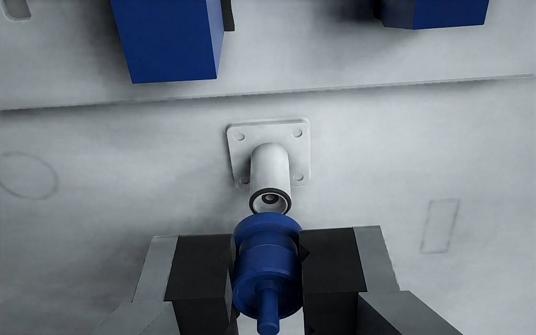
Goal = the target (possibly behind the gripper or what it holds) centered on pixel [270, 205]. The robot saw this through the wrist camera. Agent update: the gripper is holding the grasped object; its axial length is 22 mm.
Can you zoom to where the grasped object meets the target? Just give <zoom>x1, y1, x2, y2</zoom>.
<zoom>150, 105, 380, 335</zoom>
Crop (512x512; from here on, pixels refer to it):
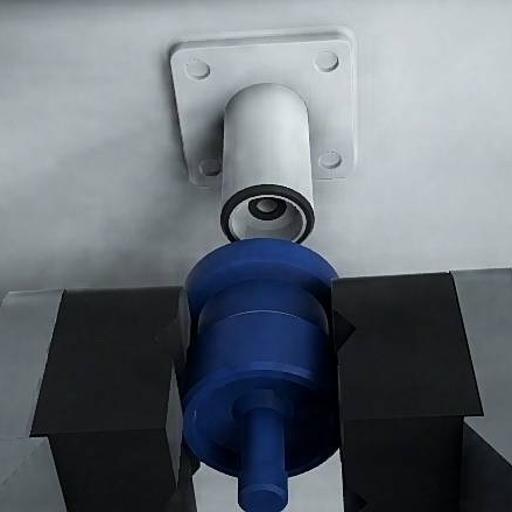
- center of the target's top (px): [267, 223]
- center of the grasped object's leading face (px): [263, 298]
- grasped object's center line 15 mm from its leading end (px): [262, 427]
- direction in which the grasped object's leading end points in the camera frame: [0.00, -0.55, 0.84]
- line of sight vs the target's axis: 44°
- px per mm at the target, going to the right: 11.3
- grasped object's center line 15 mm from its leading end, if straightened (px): [264, 439]
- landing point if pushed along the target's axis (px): [262, 272]
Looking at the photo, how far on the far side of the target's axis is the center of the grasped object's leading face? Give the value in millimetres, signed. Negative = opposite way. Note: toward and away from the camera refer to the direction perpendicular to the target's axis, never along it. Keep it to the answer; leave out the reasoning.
6.1
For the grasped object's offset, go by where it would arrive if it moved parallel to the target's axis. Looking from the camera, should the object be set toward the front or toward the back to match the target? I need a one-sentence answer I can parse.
It should be set toward the front.
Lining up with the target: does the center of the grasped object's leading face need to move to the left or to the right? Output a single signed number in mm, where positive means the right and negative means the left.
0.5
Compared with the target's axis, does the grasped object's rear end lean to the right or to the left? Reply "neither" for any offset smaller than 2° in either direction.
neither
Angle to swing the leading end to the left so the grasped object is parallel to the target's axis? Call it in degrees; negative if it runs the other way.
0
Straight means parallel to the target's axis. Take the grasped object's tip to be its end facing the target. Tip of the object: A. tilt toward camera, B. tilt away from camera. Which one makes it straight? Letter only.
A
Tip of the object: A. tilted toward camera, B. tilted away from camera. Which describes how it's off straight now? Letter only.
B
